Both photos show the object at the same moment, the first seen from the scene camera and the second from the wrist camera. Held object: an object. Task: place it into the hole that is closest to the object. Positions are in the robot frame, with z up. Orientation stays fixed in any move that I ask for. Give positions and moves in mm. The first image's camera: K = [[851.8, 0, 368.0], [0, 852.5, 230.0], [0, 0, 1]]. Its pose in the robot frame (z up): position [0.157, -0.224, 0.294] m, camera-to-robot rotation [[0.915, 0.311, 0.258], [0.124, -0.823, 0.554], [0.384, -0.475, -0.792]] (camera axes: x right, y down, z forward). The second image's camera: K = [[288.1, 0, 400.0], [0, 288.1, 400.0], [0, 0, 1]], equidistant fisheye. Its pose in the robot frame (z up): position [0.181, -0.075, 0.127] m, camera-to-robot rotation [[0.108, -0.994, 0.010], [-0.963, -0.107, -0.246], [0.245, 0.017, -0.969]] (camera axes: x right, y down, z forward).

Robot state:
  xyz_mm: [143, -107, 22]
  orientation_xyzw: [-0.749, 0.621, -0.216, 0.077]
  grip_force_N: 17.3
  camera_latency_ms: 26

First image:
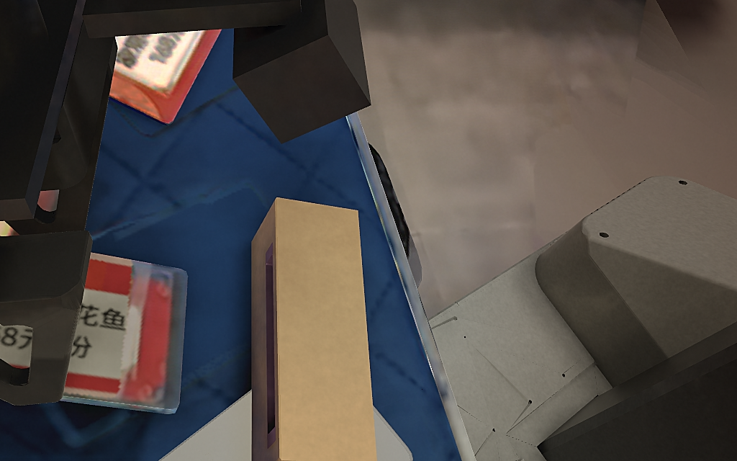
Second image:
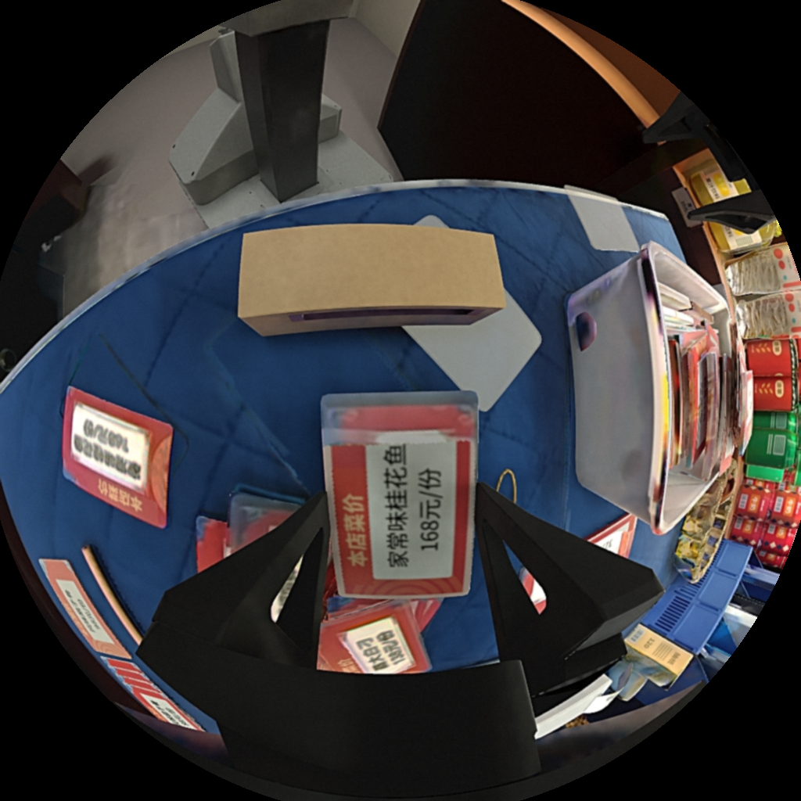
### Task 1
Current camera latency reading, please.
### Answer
26 ms
